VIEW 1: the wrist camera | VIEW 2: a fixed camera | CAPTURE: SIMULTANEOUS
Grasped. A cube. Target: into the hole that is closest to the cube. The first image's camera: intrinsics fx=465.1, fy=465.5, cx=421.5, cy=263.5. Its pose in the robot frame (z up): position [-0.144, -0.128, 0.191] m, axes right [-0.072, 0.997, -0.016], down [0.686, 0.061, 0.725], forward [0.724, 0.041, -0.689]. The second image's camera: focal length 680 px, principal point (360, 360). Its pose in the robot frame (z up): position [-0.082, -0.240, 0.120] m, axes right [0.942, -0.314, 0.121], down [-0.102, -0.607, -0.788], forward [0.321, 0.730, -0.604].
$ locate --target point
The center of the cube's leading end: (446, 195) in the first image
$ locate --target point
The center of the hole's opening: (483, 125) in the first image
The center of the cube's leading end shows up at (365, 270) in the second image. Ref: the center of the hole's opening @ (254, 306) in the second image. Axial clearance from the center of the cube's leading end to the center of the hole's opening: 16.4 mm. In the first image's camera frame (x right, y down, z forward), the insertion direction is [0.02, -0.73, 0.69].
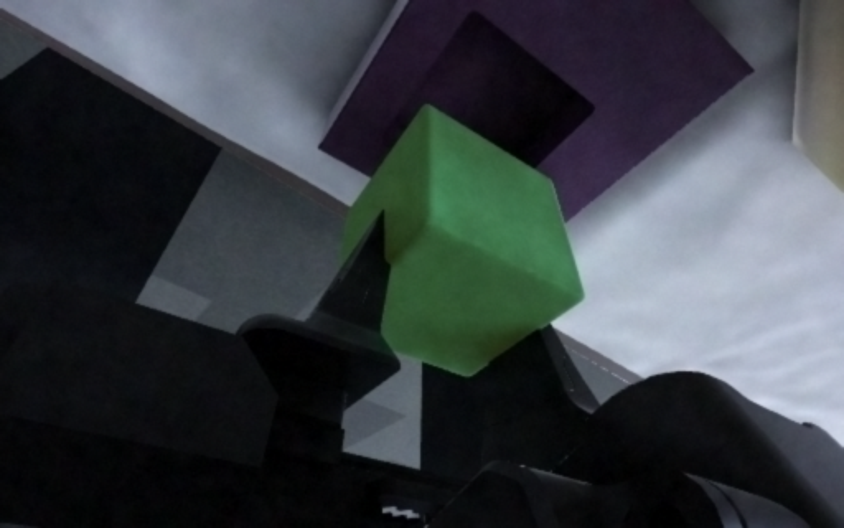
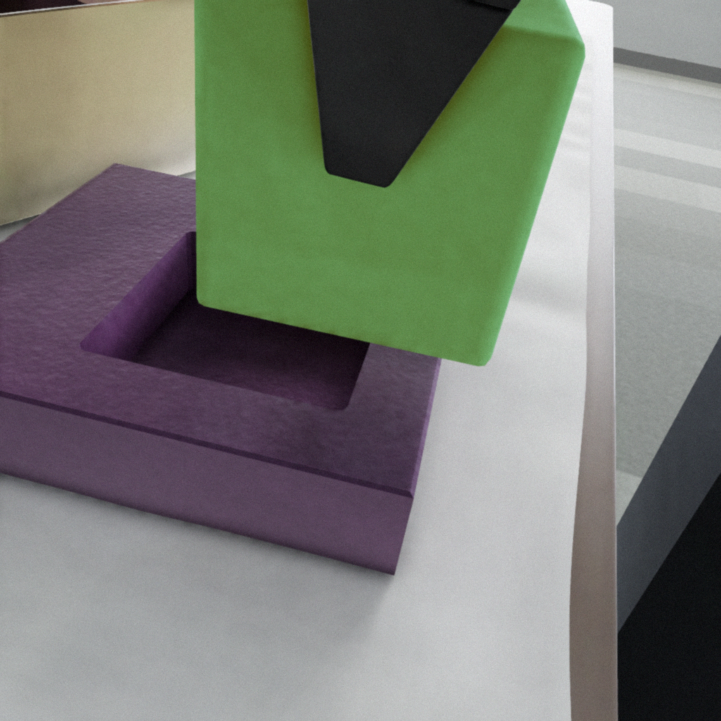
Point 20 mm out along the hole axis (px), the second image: (257, 234)
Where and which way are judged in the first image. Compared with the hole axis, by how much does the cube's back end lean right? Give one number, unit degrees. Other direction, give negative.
0
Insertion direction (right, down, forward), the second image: [-0.12, 0.79, 0.60]
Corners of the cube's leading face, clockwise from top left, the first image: (425, 100), (552, 178), (461, 264), (347, 210)
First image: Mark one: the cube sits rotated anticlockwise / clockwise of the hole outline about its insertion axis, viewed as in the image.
anticlockwise
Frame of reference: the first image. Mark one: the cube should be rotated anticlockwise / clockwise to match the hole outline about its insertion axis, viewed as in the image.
clockwise
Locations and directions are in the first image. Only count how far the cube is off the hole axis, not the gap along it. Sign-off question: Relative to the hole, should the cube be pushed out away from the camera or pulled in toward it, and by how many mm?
In toward the camera, 20 mm
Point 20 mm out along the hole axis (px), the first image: (488, 154)
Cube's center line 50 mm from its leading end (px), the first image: (450, 292)
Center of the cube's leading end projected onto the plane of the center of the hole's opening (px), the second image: (356, 327)
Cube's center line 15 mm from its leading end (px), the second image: (374, 210)
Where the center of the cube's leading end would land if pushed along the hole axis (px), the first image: (445, 171)
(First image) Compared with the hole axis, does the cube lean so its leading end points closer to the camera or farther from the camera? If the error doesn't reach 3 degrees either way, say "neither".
neither
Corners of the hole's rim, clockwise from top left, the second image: (189, 230), (394, 274), (345, 412), (74, 348)
